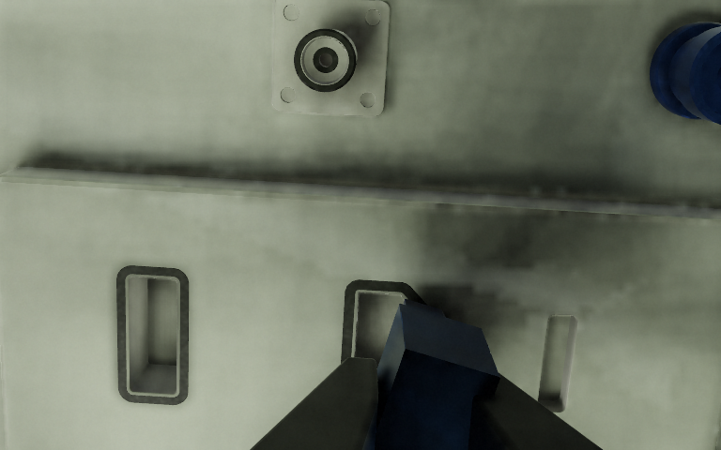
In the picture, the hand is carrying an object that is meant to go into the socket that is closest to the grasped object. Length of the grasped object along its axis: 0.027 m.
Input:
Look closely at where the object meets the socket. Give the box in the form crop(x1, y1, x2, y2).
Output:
crop(260, 200, 510, 450)
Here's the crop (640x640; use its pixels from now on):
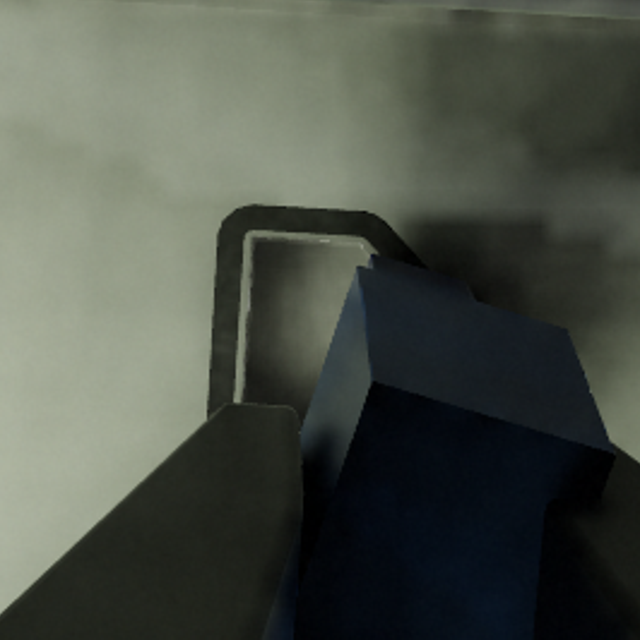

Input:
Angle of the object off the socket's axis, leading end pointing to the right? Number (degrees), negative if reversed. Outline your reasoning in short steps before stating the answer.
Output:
Leading end at (391, 396)
20 mm back along its center line: (414, 548)
If it were straight, that would be at (413, 554)
The difference has a component of 1.9 px to the right
At about 19.64 px/mm, that's 1.9 / 19.64 = 0.1 mm
Its back end leans asin(0.1 / 20) = 0° that way
=> 0

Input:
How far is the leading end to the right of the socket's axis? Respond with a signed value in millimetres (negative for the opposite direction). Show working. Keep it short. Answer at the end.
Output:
Leading end at (391, 396), socket at (323, 385)
Gap along the axis ≈ 2.4 mm
Pushed straight in, it lands at (388, 380)
Its miss has a component of 65.6 px to the right
Scale that way ≈ 16.19 px/mm
Offset = 65.6 / 16.19 = 4.1 mm
=> 4.1

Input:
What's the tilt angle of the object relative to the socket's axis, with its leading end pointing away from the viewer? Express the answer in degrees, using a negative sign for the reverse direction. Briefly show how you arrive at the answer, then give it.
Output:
Leading end at (391, 396)
20 mm back along its center line: (414, 548)
If it were straight, that would be at (413, 554)
The difference has a component of 5.9 px toward the viewer
At about 17.79 px/mm, that's 5.9 / 17.79 = 0.3 mm
Its back end leans asin(0.3 / 20) = 1° that way, so its leading end points away from the viewer
=> 1

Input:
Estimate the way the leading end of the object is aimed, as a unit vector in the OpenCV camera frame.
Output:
[0.00, -0.23, 0.97]

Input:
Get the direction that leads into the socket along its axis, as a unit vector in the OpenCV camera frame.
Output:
[0.01, -0.24, 0.97]

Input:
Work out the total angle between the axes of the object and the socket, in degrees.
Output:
1
